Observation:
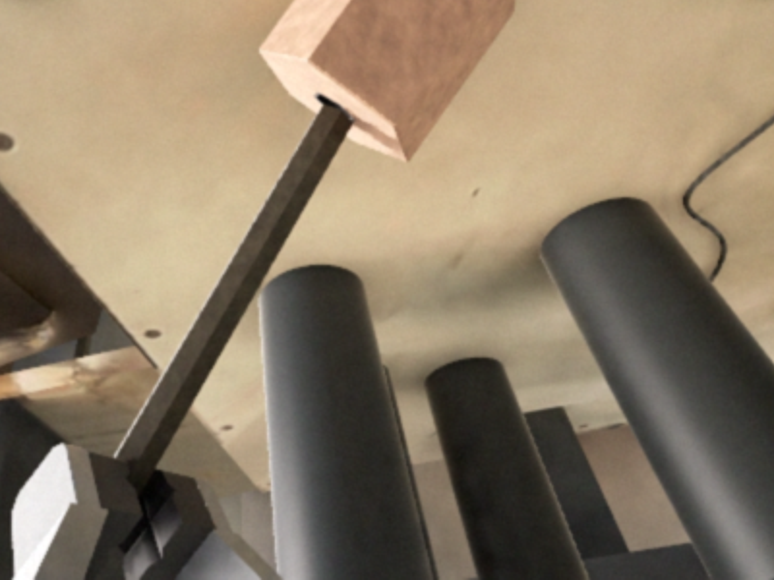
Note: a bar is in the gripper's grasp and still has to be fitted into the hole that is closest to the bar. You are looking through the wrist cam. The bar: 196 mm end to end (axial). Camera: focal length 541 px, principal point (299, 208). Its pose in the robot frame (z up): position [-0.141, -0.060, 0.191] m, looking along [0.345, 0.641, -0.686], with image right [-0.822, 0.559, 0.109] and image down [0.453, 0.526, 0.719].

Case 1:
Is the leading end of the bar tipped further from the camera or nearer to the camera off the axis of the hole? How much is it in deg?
Further, 9°
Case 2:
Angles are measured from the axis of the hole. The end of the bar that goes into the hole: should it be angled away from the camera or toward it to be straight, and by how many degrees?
Toward the camera, 9°
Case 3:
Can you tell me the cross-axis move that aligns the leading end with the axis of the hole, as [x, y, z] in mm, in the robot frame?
[1.6, 0.3, -2.5]
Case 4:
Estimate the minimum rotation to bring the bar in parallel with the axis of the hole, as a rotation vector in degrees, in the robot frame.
[-2, 10, 1]
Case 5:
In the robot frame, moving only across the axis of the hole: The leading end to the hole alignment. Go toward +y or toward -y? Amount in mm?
+y, 0.3 mm
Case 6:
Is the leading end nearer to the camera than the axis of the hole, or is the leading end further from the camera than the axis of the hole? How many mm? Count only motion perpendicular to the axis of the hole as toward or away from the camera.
Hard to tell from this view: probably between 6.0 mm nearer and 4.0 mm further. I'd look again from closer, or from another side.
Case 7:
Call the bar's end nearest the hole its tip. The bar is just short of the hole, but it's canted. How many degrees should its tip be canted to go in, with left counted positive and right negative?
-5°
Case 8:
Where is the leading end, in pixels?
(336, 116)
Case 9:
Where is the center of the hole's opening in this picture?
(334, 108)
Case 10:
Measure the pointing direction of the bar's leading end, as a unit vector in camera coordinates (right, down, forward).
[0.49, -0.85, 0.18]
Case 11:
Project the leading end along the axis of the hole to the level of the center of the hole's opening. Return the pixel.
(340, 109)
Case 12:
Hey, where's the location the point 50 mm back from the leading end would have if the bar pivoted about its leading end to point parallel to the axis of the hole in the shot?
(221, 277)
